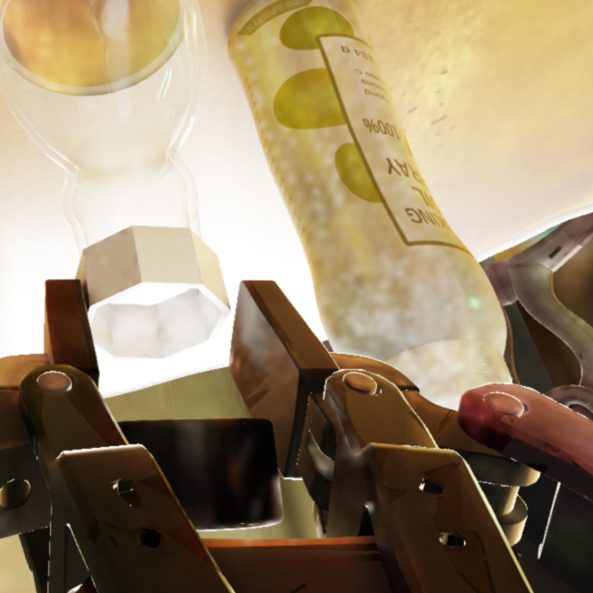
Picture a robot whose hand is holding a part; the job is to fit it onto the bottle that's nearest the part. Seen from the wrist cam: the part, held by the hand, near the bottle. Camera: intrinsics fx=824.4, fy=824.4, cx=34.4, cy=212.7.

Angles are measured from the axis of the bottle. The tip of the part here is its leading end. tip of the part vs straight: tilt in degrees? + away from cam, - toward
-24°
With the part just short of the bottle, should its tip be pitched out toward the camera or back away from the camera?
Back away from the camera
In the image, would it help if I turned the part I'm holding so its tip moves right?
No
